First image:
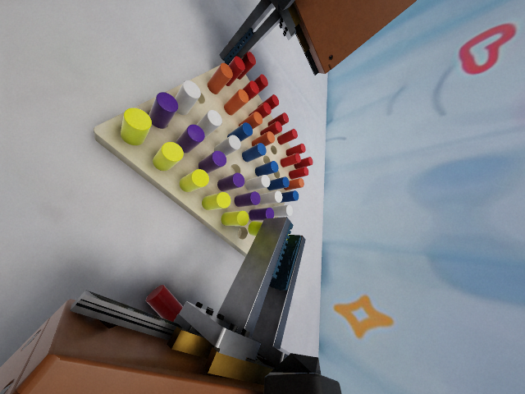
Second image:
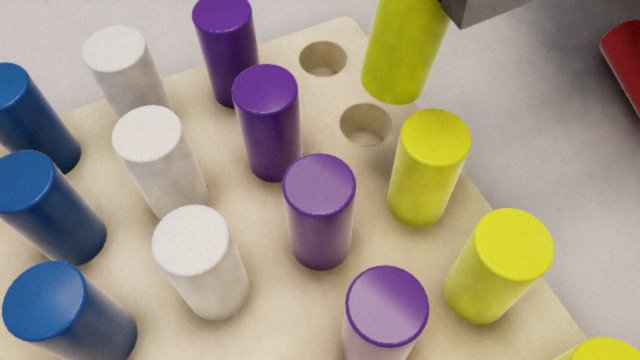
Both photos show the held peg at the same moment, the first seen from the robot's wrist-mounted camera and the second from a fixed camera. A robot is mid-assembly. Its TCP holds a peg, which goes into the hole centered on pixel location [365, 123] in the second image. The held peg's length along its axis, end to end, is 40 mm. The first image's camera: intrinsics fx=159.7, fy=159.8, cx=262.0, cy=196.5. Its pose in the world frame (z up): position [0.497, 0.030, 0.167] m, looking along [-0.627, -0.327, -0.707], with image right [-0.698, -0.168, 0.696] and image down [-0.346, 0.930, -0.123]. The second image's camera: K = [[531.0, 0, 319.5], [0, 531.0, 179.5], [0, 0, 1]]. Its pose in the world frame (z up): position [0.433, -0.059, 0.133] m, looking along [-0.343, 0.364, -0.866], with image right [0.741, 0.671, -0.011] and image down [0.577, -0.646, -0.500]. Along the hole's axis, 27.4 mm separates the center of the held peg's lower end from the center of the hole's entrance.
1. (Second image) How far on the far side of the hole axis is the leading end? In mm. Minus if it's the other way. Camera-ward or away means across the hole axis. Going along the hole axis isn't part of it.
-8.0
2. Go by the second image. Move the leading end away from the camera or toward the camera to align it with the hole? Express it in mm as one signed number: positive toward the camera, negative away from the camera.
-8.0
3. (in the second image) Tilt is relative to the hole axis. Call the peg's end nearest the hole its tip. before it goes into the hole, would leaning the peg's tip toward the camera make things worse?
yes
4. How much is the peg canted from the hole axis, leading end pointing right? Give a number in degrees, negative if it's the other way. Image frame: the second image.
-6.1
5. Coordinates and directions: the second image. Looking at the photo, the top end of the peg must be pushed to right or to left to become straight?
left
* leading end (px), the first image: [253, 228]
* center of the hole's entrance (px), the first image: [242, 233]
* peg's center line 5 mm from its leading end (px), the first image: [256, 229]
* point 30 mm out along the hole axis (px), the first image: [260, 234]
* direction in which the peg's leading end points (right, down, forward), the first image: [-0.64, 0.02, 0.77]
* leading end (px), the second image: [392, 81]
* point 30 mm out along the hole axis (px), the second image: [374, 43]
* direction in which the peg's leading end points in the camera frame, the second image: [-0.11, 0.55, 0.83]
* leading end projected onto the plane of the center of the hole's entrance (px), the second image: [381, 150]
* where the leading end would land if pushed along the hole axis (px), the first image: [237, 227]
